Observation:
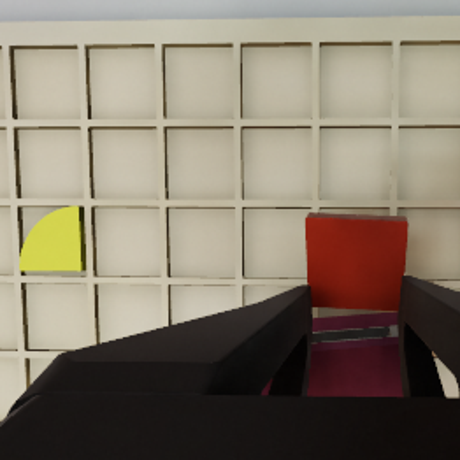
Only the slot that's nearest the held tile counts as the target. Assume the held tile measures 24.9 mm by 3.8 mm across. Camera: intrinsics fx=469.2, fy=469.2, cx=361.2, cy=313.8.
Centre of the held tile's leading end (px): (355, 306)
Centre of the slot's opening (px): (344, 335)
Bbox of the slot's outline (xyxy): [298, 327, 391, 343]
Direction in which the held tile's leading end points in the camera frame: [-0.02, 0.86, 0.51]
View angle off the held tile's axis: 60 degrees
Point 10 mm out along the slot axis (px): (342, 304)
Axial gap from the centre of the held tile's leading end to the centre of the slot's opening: 9.4 mm
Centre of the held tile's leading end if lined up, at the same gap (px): (342, 306)
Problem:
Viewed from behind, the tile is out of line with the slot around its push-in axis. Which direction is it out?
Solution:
Clockwise
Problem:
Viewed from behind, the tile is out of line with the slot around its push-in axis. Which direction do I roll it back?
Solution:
Counterclockwise
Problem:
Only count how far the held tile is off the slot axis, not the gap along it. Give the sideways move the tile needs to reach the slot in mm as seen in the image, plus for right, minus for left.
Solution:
-3.4 mm
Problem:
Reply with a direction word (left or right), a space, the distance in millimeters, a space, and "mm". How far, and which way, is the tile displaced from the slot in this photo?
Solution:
right 3.4 mm
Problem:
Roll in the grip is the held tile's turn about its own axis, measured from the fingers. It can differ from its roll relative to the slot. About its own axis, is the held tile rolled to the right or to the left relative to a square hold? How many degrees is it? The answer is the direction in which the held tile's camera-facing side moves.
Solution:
4 degrees left
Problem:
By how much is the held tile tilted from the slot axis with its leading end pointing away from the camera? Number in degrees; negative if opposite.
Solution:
0
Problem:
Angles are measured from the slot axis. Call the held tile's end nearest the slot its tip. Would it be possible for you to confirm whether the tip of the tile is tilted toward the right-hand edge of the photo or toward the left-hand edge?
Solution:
It is tilted toward the left-hand edge.
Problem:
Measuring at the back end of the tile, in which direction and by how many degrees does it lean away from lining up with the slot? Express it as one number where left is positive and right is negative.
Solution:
-3°
